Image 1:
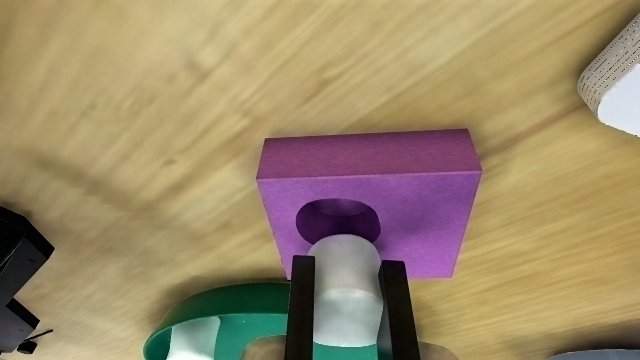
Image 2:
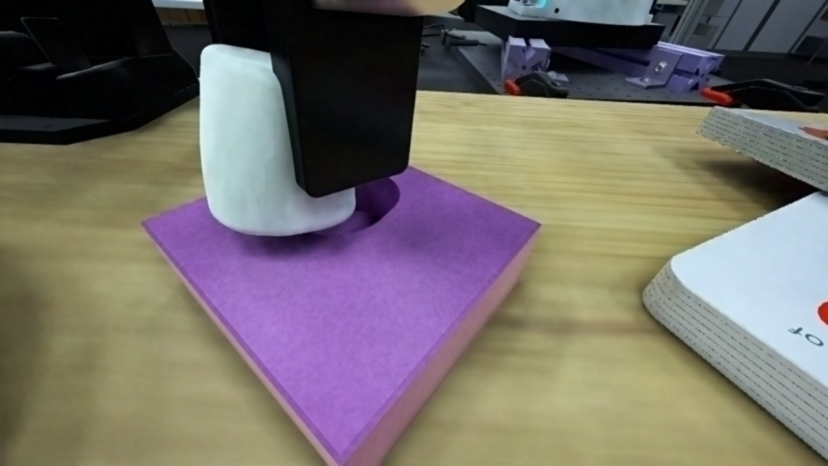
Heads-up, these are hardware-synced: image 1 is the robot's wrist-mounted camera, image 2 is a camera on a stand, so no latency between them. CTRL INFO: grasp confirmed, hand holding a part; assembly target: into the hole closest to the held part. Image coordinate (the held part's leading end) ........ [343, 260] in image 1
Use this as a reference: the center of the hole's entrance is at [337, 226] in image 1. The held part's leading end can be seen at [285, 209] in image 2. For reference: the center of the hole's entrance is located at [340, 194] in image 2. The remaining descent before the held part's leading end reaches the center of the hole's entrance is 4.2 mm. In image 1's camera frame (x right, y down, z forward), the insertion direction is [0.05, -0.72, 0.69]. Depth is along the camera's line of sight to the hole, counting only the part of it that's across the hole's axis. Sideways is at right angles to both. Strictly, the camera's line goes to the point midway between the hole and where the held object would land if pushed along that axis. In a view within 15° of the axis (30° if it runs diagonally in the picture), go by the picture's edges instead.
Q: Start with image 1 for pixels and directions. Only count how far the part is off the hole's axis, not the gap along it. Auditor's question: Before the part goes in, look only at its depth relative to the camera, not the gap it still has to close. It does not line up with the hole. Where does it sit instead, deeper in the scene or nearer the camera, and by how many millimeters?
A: Deeper in the scene, 15.6 mm
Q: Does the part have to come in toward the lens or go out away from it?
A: in
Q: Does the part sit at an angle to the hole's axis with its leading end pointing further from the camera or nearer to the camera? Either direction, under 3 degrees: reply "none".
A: Further
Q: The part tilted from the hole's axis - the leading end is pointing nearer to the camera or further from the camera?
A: Further
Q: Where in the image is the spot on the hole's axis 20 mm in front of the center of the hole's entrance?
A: [336, 277]
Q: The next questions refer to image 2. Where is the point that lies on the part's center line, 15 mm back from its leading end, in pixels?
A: [287, 142]
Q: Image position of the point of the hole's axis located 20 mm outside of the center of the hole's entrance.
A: [329, 117]
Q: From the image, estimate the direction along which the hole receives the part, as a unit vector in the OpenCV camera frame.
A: [-0.04, 0.76, 0.65]
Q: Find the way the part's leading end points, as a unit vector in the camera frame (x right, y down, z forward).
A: [-0.24, 0.84, 0.49]
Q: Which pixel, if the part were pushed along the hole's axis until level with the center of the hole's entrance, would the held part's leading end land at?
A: [289, 223]
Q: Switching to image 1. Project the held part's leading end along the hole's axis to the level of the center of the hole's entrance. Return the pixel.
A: [343, 251]
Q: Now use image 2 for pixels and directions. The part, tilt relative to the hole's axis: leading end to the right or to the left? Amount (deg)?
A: Left, 14 degrees
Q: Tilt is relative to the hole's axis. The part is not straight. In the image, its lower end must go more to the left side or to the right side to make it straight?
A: right
